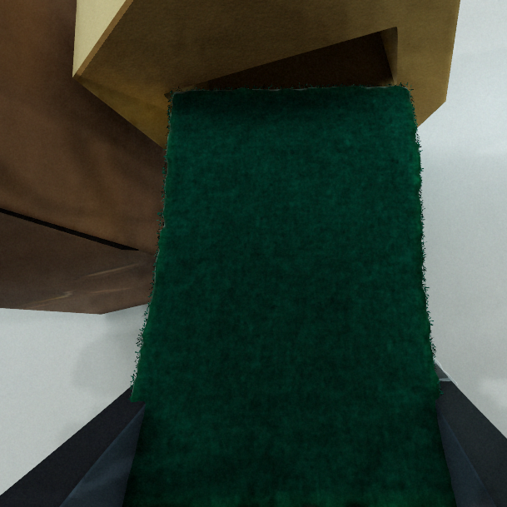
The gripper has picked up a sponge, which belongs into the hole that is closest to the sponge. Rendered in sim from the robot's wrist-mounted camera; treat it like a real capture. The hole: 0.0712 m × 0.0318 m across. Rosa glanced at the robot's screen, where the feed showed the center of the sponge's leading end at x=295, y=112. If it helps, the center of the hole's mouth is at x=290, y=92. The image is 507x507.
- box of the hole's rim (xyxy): [162, 25, 399, 142]
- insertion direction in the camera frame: [-0.17, -0.92, 0.35]
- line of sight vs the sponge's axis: 55°
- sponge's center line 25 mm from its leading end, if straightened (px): x=307, y=183
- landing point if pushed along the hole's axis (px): x=291, y=92
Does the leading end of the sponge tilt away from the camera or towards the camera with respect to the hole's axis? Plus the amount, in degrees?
1° away
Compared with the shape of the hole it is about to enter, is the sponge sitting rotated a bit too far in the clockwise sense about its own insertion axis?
Yes
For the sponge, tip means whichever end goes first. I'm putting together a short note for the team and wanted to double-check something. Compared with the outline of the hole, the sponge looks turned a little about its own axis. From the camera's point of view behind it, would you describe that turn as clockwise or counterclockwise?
Clockwise
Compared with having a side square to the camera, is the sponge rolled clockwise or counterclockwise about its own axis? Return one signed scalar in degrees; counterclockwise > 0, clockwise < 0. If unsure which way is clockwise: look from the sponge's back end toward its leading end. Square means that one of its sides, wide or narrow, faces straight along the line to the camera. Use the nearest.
6
